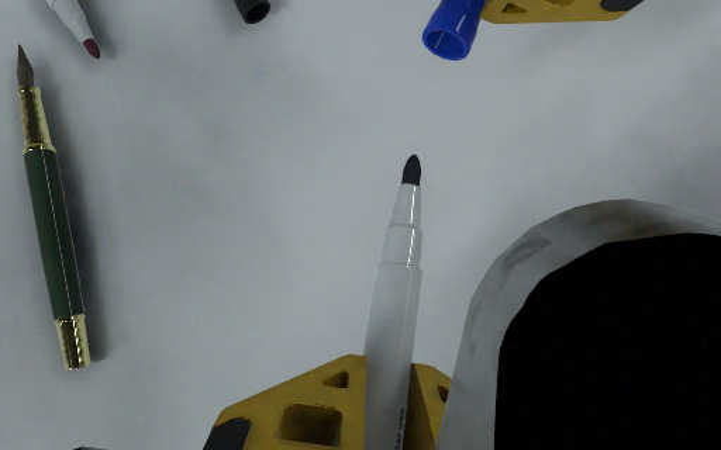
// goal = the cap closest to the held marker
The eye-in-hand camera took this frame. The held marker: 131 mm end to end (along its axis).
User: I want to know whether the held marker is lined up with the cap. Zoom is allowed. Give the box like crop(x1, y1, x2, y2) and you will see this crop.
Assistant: crop(260, 0, 580, 320)
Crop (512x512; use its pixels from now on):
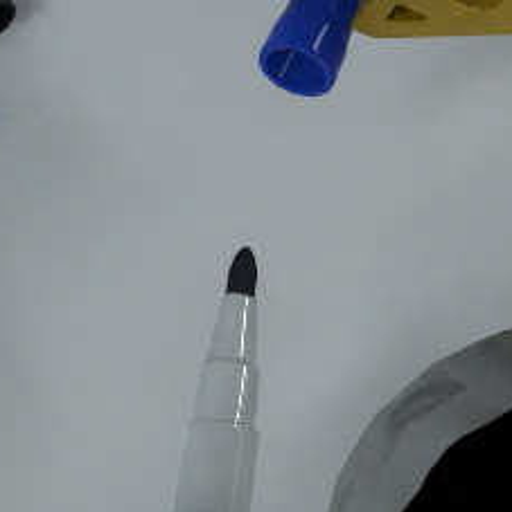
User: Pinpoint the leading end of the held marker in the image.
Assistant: (246, 247)
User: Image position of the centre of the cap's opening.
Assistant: (295, 71)
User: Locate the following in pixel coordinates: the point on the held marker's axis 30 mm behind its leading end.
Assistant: (221, 432)
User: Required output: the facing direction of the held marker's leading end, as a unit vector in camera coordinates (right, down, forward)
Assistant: [0.15, -0.97, 0.21]
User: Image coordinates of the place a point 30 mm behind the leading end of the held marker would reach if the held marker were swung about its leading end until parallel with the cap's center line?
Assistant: (170, 417)
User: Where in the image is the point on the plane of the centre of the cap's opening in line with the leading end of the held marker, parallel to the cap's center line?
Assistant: (324, 74)
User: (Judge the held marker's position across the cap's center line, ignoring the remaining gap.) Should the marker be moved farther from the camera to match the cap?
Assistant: Yes
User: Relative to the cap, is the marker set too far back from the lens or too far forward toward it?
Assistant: Too far forward toward the lens, 3 mm.
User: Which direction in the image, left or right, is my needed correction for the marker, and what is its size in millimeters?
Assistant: Left, 5 mm
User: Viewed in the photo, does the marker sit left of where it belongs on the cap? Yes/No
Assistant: No
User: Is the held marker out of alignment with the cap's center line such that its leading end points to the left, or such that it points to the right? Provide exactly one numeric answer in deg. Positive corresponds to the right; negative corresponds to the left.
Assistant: -15
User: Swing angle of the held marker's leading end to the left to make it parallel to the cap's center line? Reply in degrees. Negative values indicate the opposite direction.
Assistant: -15
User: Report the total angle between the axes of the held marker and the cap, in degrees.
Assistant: 15 degrees
